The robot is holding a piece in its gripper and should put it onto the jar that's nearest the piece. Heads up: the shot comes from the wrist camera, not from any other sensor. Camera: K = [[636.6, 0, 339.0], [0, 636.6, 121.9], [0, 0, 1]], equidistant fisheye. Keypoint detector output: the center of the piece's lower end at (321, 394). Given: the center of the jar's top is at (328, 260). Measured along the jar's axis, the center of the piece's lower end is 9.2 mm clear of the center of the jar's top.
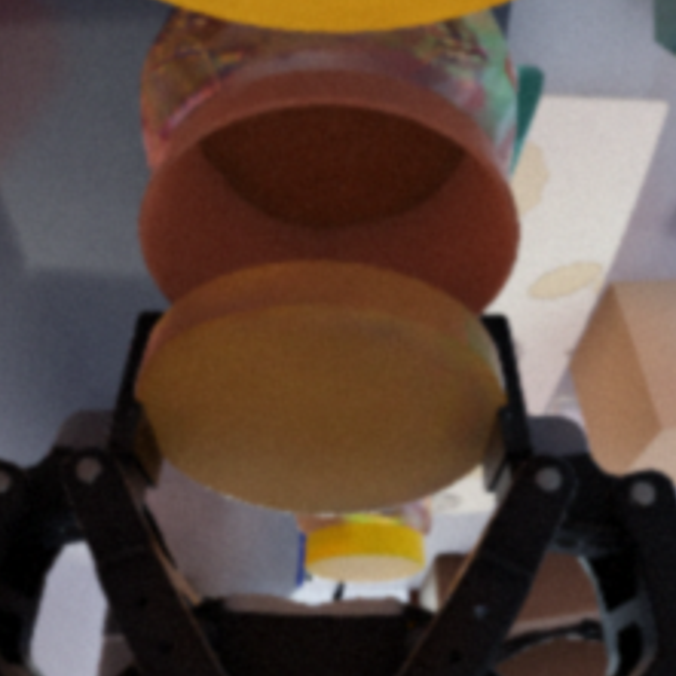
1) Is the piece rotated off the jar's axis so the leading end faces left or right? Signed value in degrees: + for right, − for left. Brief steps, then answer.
Leading end at (321, 394)
10 mm back along its center line: (320, 430)
If it were straight, that would be at (320, 432)
The difference has a component of 0.3 px left
At about 4.75 px/mm, that's 0.3 / 4.75 = 0.1 mm
Its rear end leans asin(0.1 / 10) = 1° that way, so its leading end points right
Answer: +1
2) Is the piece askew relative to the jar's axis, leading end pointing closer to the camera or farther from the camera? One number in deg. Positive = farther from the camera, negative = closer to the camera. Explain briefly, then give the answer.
If it were straight, the piece would be seen about 59° from end-on
It's seen about 52° from end-on
Its rear end leans 59 - 52 = 7° closer to the camera, so its leading end points farther from the camera
Answer: +7
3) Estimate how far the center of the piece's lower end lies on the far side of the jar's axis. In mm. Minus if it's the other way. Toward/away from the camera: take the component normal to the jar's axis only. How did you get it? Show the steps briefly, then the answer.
Leading end at (321, 394), jar at (328, 260)
Gap along the axis ≈ 9.2 mm
Pushed straight on, it lands at (322, 360)
Its miss has a component of 99.6 px farther from the camera
Scale that way ≈ 2.9 px/mm
Offset = 99.6 / 2.9 = 34.3 mm
Answer: +34.3
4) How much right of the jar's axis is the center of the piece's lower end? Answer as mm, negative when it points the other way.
-0.5
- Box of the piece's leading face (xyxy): [146, 261, 499, 480]
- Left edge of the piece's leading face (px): (147, 380)
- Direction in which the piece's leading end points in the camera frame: [0.01, -0.47, 0.88]
